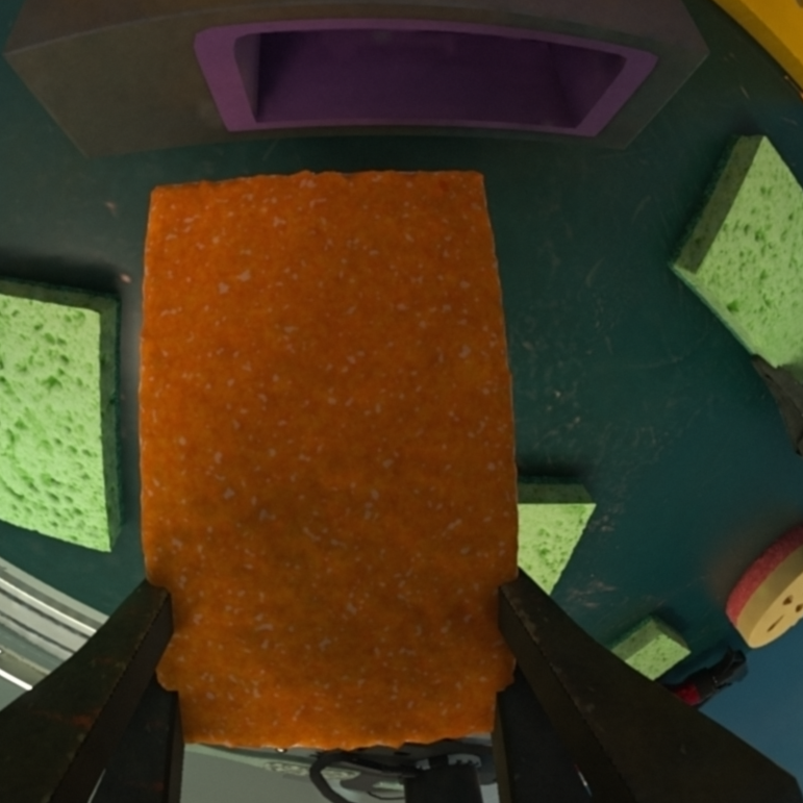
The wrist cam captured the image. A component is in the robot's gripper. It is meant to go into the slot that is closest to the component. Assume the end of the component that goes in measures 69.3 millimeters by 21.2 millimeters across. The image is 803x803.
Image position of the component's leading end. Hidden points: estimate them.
(316, 192)

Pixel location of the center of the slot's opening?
(436, 79)

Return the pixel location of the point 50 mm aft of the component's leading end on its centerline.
(325, 428)

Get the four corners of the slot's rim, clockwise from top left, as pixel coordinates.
(230, 35), (631, 56), (578, 129), (251, 123)

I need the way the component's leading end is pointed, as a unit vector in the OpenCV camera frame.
[-0.04, -0.98, 0.21]

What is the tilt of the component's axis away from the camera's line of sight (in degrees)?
62°

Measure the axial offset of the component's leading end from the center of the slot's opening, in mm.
13.7 mm

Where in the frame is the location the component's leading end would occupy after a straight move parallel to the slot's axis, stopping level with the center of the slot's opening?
(314, 140)

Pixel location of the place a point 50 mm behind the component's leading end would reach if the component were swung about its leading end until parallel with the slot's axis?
(323, 429)

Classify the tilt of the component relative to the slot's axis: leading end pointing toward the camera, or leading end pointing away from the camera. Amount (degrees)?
0°

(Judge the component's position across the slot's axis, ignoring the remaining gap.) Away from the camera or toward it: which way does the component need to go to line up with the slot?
toward

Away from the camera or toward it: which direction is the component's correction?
Toward the camera.

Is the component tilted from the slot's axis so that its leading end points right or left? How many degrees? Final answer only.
0°
